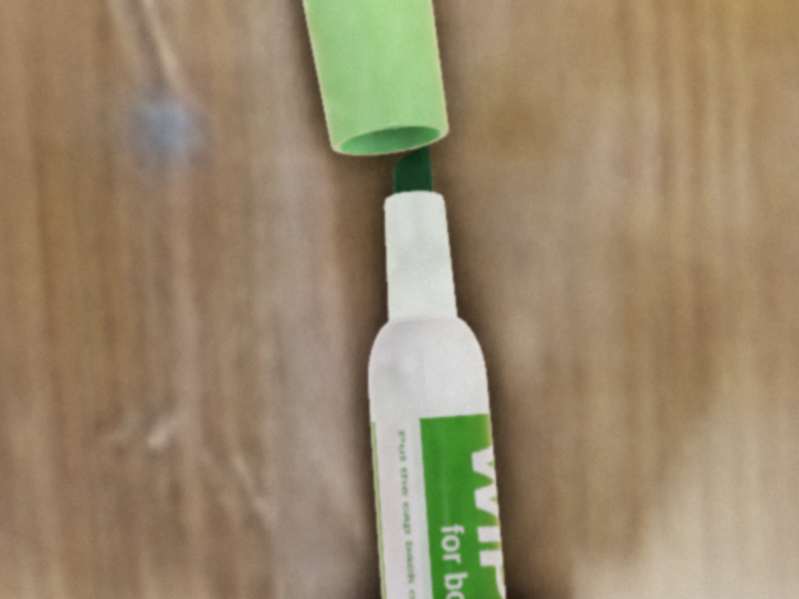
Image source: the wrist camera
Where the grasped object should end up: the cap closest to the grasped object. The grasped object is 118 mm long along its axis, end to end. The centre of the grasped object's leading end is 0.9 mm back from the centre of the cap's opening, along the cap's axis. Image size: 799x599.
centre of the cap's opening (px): (390, 140)
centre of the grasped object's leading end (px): (416, 146)
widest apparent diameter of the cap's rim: 101 px
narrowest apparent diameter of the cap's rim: 23 px
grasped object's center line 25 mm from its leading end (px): (430, 333)
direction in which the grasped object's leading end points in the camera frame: [-0.07, -1.00, -0.06]
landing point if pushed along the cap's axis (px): (415, 139)
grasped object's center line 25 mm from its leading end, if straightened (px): (447, 331)
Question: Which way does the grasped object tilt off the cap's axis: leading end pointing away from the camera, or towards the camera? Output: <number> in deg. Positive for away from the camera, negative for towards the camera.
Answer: 1
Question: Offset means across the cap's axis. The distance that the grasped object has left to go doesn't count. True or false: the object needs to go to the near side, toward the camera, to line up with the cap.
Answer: True
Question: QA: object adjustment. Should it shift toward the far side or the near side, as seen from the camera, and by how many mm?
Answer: Near side, 1.9 mm
